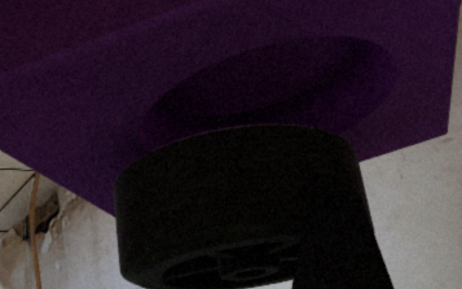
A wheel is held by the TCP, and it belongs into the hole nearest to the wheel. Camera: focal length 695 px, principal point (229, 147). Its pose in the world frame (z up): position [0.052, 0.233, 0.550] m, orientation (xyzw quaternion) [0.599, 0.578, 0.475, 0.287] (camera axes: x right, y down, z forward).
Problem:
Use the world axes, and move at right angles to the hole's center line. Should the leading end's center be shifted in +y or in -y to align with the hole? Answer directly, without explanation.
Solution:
+y

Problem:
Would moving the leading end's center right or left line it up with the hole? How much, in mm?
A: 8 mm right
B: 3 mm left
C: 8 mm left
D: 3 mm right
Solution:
A

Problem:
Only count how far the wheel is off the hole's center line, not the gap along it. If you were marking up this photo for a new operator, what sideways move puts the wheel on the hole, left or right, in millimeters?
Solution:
Right, 8 mm

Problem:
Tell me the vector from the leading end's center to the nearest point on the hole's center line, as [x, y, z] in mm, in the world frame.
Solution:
[-6.3, 6.8, 0.0]

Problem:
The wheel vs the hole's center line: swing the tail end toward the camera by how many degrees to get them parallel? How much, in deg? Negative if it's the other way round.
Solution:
0.4

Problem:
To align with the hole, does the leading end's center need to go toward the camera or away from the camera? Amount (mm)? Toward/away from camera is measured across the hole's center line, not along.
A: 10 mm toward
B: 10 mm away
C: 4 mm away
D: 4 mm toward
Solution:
D

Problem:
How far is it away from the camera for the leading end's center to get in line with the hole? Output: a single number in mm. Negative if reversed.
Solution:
-4

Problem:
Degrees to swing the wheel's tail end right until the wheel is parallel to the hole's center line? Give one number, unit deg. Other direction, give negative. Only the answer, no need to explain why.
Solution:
5.6

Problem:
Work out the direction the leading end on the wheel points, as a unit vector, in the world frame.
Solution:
[-0.03, 0.09, -1.00]

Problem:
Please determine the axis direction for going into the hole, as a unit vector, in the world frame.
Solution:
[0.00, 0.00, -1.00]

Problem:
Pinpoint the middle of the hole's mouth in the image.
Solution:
(270, 112)

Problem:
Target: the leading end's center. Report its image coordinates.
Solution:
(233, 163)

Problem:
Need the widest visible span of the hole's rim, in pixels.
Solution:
267 px

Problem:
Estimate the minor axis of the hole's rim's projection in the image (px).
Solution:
112 px

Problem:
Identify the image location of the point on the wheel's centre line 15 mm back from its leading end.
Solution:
(246, 249)

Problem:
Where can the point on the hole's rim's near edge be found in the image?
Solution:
(257, 47)

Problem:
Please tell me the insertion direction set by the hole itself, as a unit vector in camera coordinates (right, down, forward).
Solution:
[-0.24, -0.89, 0.38]

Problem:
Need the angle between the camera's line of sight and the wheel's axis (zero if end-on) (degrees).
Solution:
69.5°

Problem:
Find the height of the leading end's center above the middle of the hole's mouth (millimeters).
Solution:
5 mm

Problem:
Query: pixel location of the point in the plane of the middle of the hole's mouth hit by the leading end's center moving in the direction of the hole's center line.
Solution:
(226, 135)
